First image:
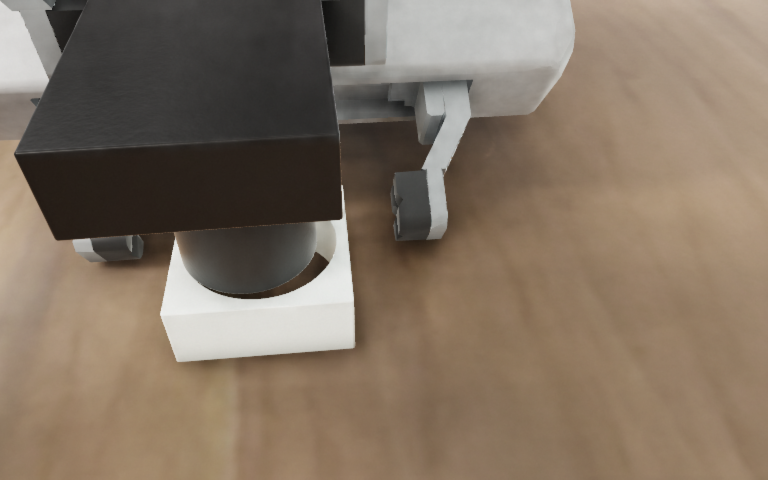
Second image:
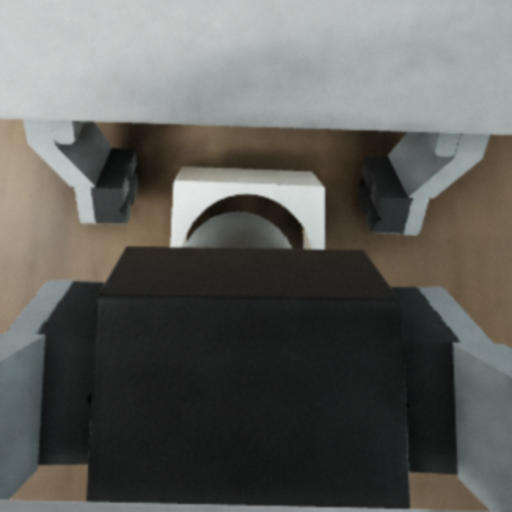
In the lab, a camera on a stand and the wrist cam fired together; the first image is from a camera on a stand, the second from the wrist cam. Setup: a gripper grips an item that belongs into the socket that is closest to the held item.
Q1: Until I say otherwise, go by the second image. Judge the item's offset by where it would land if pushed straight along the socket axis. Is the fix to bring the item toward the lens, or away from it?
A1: Toward the lens, 1.7 mm.

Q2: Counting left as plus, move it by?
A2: -2.9 mm

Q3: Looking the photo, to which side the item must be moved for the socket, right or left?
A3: Right
